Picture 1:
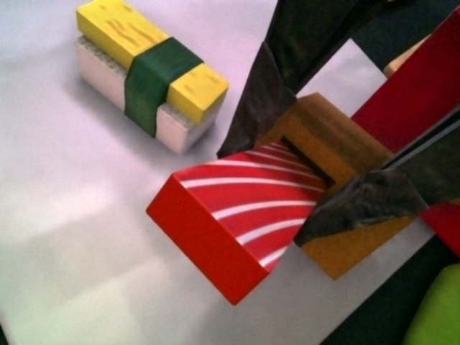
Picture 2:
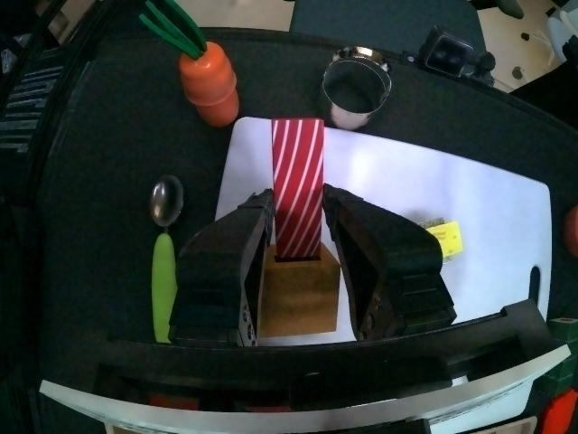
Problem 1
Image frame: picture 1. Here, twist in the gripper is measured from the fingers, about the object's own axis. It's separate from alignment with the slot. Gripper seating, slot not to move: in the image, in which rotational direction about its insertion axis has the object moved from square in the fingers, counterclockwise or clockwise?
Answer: Counterclockwise
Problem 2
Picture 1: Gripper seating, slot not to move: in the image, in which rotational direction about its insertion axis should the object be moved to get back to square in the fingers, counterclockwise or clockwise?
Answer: Clockwise
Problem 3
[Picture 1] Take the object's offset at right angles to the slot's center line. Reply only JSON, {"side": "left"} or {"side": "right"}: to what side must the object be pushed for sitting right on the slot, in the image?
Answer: {"side": "right"}
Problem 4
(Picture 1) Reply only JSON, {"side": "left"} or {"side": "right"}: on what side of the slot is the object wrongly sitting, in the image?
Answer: {"side": "left"}
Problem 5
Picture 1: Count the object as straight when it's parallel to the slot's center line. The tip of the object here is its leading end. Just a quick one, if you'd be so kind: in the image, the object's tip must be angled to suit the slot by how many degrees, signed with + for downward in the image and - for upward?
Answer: -10°
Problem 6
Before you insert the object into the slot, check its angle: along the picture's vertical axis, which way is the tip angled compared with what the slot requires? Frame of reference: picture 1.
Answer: Down
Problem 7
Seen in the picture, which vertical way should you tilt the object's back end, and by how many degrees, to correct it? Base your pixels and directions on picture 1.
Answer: Down, 10°
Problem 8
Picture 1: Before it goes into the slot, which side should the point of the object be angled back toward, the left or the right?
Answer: It should be angled back toward the right.
